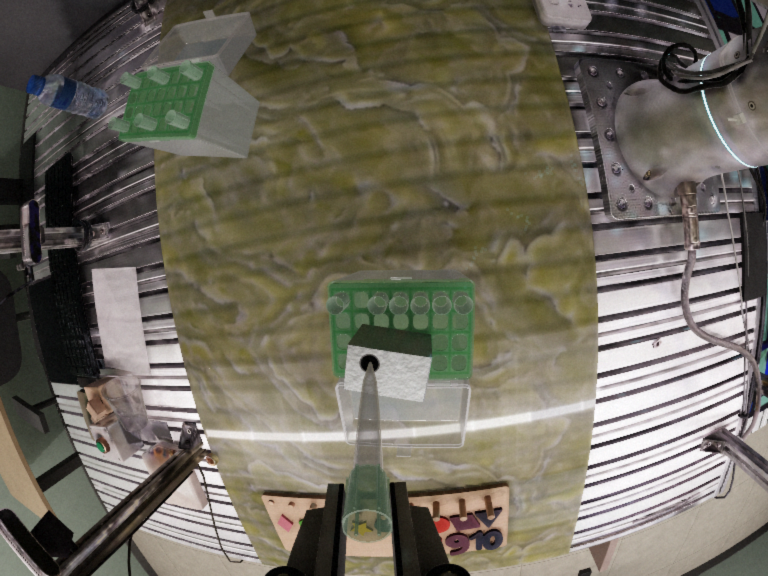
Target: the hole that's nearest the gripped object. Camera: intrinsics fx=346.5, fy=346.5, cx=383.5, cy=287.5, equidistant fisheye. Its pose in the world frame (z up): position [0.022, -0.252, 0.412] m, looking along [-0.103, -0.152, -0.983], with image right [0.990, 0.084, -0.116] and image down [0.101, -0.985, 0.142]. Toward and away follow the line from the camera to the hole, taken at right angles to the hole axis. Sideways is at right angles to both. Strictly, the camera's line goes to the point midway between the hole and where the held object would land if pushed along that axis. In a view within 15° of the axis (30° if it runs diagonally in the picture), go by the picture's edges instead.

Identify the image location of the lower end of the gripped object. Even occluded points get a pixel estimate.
[370, 362]

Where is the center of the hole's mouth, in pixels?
[369, 363]

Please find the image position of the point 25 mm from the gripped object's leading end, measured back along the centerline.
[370, 376]

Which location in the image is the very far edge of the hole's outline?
[366, 371]

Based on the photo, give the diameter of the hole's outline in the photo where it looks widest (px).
18

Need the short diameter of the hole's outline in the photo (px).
17

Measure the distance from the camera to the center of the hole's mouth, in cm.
24.1 cm

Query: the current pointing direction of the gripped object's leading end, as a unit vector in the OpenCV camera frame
[-0.03, -0.11, 0.99]

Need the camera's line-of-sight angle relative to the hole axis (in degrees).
23

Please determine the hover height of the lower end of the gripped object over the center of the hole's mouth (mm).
2

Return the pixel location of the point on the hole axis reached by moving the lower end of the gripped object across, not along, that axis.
[369, 364]

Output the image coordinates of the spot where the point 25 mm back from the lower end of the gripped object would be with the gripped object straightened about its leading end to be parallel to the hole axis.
[364, 376]

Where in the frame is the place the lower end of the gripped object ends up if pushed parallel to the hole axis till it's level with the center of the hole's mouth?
[370, 361]

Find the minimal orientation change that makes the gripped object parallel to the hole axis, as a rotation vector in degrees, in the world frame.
[2, -8, 0]

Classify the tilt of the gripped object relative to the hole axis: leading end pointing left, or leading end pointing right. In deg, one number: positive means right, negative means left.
-7

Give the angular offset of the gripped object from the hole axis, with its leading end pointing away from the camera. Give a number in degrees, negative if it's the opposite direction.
5

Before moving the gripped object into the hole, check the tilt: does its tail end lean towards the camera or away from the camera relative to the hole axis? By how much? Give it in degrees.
5 deg towards

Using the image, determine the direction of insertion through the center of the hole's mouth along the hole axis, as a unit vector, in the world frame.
[0.00, 0.00, -1.00]

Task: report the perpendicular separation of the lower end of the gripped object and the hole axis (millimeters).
2
